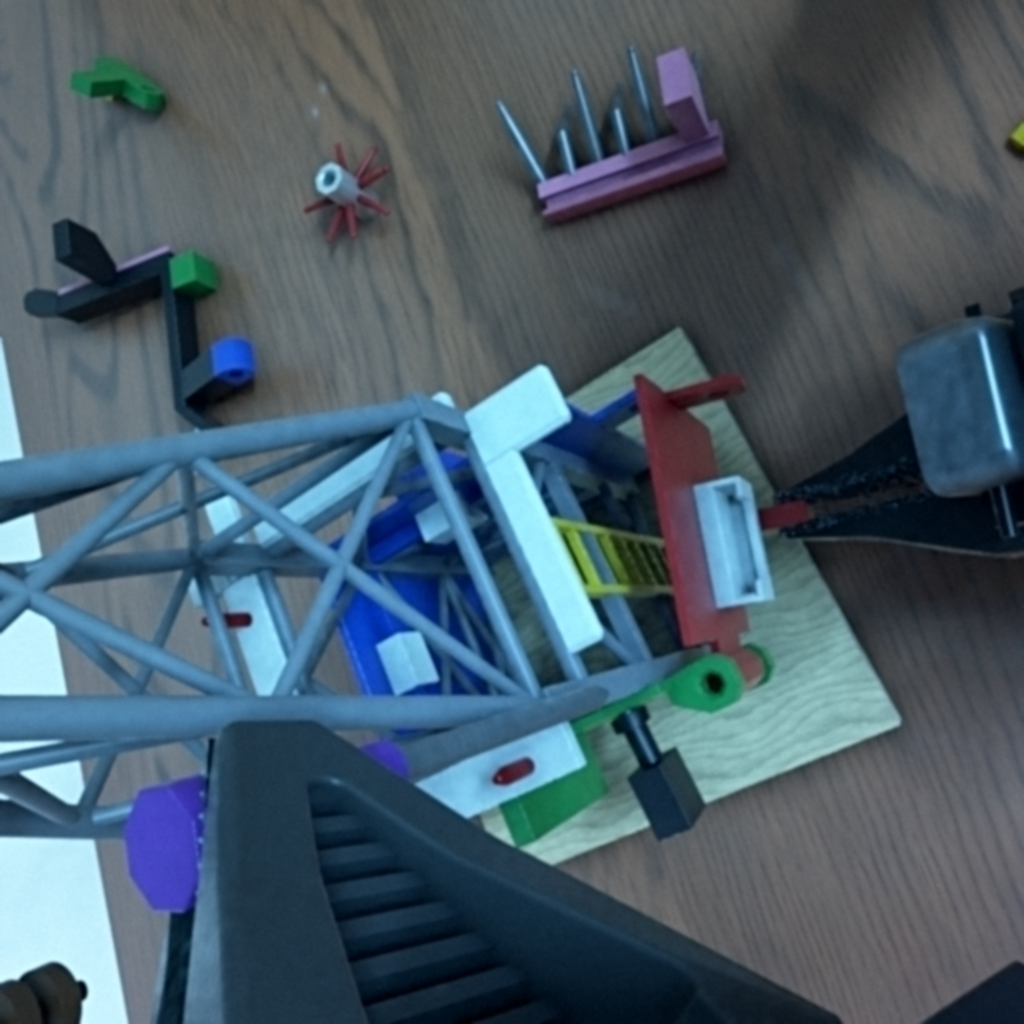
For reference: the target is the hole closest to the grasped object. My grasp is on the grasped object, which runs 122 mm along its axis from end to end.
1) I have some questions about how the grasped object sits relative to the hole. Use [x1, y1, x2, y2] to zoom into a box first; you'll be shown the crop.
[520, 480, 800, 760]
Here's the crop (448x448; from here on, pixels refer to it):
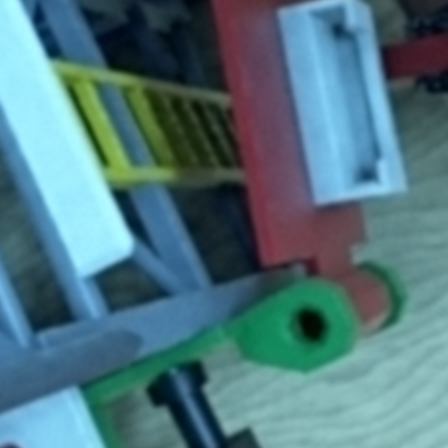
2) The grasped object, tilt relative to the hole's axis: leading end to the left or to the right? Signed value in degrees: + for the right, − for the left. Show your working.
Leading end at [137, 341]
30 mm back along its center line: [35, 376]
If it were straight, that would be at [62, 366]
The difference has a component of 28.0 px to the left
At about 6.87 px/mm, that's 28.0 / 6.87 = 4.1 mm
Its rear end leans asin(4.1 / 30) = 8° that way, so its leading end points to the right
Final answer: 8
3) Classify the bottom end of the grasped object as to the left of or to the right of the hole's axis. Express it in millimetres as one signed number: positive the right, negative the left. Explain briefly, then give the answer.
Leading end at [137, 341], hole at [304, 327]
Gap along the axis ≈ 64.4 mm
Pushed straight in, it lands at [246, 305]
Its miss has a component of 58.5 px to the left
Scale that way ≈ 5.11 px/mm
Offset = 58.5 / 5.11 = 11.4 mm
Final answer: -11.4
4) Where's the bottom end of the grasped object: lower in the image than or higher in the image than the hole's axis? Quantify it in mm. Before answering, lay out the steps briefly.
Leading end at [137, 341], hole at [304, 327]
Gap along the axis ≈ 64.4 mm
Pushed straight in, it lands at [246, 305]
Its miss has a component of 19.4 px toward the top of the picture
Scale that way ≈ 5.21 px/mm
Offset = 19.4 / 5.21 = 3.7 mm
Final answer: Higher, 3.7 mm
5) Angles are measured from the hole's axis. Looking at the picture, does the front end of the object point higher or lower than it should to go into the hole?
higher
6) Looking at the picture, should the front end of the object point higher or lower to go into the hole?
lower
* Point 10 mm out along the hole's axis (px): [293, 332]
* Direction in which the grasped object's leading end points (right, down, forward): [0.55, 0.02, 0.83]
